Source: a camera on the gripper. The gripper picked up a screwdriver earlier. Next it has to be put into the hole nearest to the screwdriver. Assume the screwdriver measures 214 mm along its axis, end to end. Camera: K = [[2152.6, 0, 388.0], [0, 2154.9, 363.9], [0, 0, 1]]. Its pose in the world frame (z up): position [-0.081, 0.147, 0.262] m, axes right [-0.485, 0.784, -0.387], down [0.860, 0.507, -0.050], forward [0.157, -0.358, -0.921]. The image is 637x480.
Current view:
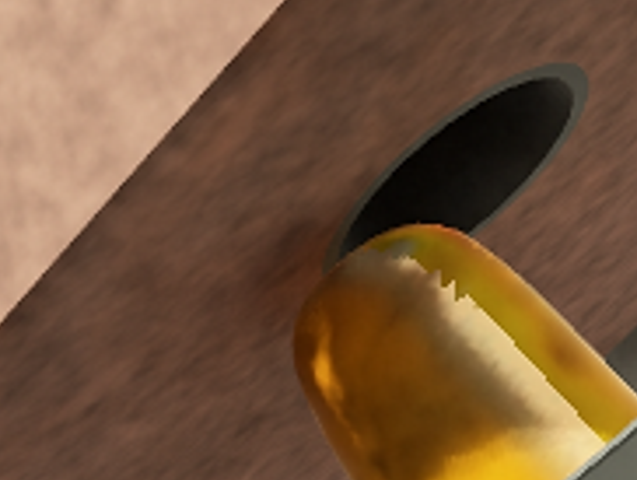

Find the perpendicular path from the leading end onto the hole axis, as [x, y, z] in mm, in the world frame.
[-9.0, 2.9, -9.3]
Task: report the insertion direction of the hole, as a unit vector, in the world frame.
[-0.31, -0.95, 0.00]
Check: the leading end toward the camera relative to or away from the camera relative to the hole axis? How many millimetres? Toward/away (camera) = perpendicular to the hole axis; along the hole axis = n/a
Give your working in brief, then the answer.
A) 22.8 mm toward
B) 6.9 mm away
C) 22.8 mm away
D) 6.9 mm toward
Leading end at (348, 262), hole at (456, 184)
Gap along the axis ≈ 1.7 mm
Pushed straight in, it lands at (336, 247)
Its miss has a component of 27.7 px toward the camera
Scale that way ≈ 4.02 px/mm
Offset = 27.7 / 4.02 = 6.9 mm
Final answer: D
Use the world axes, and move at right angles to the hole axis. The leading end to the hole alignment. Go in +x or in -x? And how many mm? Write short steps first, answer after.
Move right ≈ 11.3 mm, along [-0.93, 0.30, -0.22]
Move away from the camera ≈ 6.9 mm, along [0.21, -0.07, -0.97]
x: 11.3 × -0.93 + 6.9 × 0.21 = -9.1 mm
Final answer: -x, 9.1 mm
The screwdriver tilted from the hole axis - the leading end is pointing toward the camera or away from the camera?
Toward
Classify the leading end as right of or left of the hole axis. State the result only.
Left
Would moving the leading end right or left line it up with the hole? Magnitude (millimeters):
Right, 11.3 mm
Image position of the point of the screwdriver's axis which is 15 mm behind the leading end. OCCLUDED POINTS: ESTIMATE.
(460, 403)
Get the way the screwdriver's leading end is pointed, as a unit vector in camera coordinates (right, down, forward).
[-0.62, -0.77, 0.14]
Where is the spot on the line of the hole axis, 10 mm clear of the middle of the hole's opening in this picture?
(527, 270)
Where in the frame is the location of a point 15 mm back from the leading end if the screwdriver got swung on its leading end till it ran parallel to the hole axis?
(457, 399)
